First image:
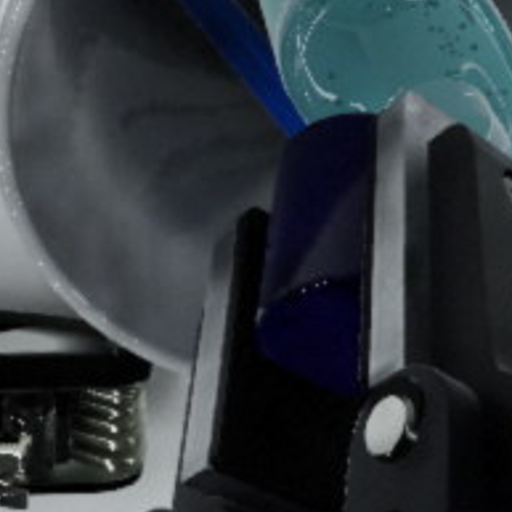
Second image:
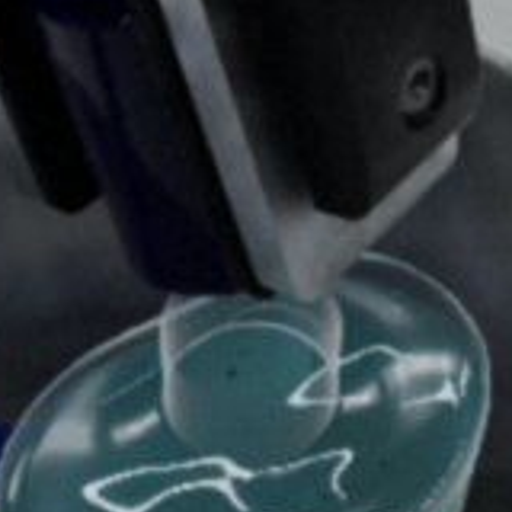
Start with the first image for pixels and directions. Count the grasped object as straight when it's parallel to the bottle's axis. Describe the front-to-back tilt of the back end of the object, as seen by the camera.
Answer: Leaning away from the camera
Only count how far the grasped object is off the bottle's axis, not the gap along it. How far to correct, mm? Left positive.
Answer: -11.3 mm
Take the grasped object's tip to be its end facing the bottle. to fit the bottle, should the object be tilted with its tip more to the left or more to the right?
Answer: left
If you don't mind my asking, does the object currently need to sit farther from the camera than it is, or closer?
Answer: farther
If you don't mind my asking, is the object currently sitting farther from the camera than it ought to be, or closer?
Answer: closer
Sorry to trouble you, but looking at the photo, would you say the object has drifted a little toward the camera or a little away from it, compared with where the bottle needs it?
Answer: toward
